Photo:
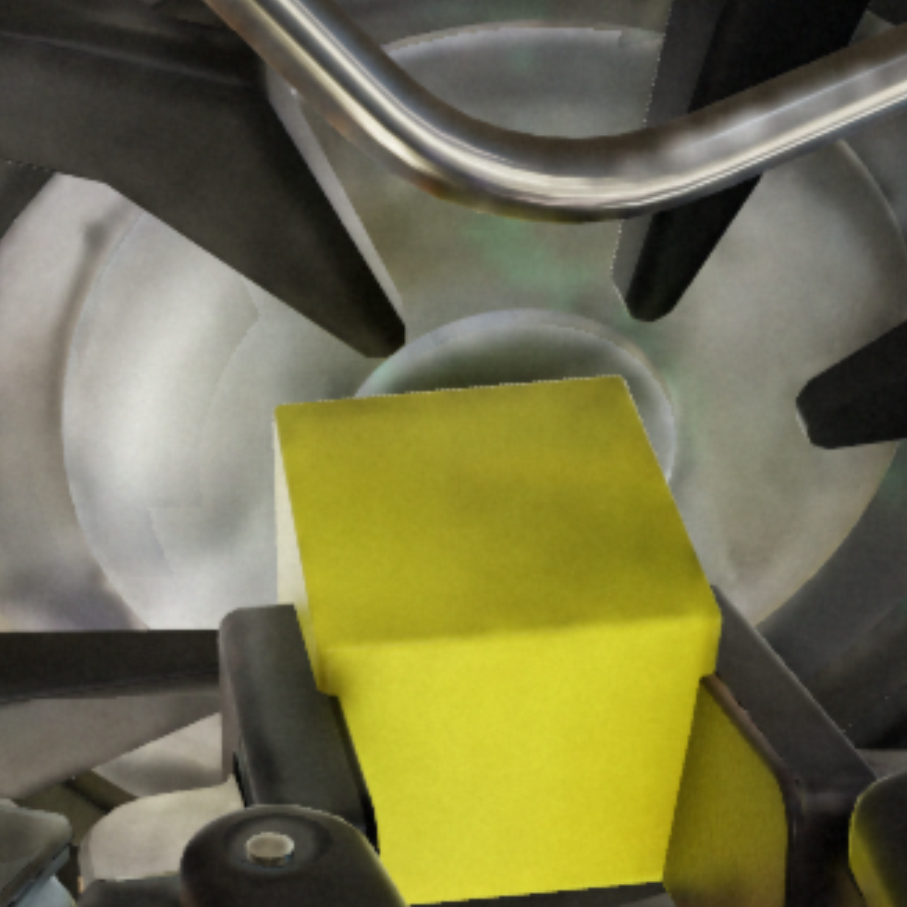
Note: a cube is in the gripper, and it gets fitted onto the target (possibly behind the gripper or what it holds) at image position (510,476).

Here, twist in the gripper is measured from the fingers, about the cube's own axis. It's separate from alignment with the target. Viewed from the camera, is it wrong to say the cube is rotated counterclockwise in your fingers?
No

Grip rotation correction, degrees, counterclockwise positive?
-3°

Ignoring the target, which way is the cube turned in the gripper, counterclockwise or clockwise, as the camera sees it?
It's turned counterclockwise in the gripper.

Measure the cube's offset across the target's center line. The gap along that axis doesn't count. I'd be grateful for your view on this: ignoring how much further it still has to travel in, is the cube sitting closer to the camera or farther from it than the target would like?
closer

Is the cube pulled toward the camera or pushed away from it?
pulled

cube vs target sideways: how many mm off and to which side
6.7 mm, left

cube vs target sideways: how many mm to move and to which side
6.7 mm, right

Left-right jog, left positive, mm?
-6.7 mm

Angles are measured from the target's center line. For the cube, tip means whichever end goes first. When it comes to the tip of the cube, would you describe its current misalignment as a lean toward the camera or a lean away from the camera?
Toward

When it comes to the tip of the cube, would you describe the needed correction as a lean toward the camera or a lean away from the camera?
Away
